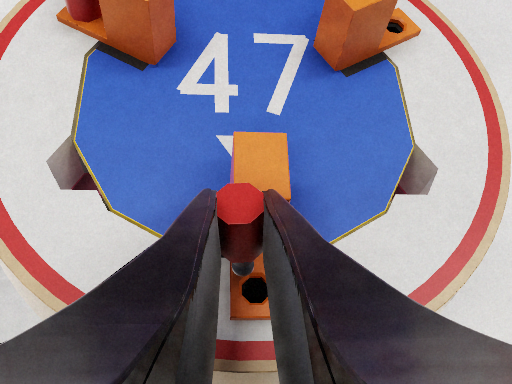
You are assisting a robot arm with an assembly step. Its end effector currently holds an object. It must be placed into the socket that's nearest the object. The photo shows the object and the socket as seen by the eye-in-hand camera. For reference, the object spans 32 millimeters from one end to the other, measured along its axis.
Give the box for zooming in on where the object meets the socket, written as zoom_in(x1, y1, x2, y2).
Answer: zoom_in(160, 190, 290, 320)
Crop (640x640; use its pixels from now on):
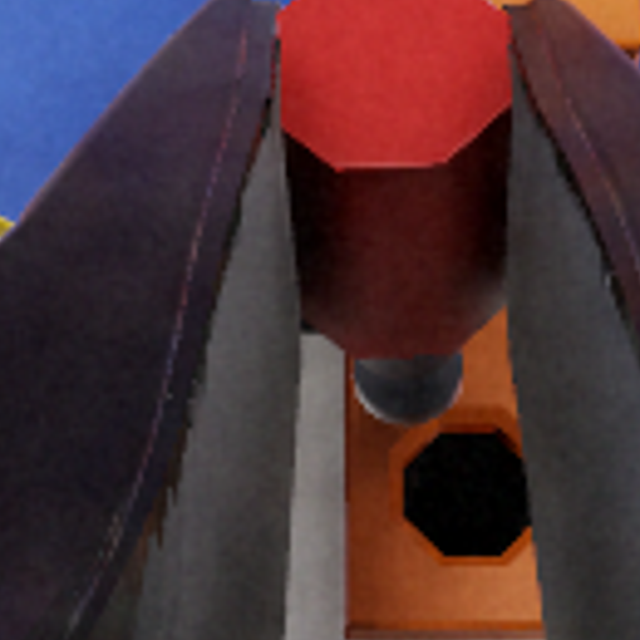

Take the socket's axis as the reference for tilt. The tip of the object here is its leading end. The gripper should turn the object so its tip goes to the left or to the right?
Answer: So the tip goes to the left.

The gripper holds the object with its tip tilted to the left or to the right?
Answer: The tip is tilted to the right.

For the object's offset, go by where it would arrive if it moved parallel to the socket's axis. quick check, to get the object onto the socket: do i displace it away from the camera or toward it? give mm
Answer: toward the camera, 3.0 mm

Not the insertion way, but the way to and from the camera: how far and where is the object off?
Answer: 3.0 mm too far from the camera

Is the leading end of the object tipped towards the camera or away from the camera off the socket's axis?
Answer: Towards

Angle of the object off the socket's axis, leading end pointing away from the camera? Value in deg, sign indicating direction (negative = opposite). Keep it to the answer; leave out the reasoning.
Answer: -8
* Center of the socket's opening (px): (470, 485)
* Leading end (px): (411, 409)
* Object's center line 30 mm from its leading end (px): (387, 81)
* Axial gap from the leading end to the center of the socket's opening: 1.2 mm
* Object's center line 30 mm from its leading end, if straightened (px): (457, 175)
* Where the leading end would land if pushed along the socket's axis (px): (409, 417)
